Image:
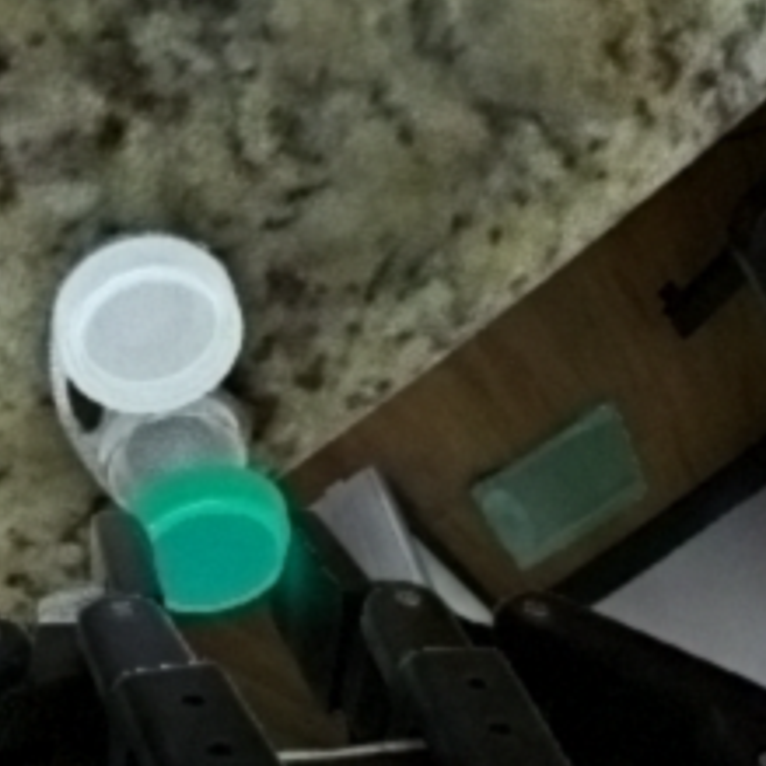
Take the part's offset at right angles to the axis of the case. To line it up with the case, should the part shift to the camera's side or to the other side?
the camera's side
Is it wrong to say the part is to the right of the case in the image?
No
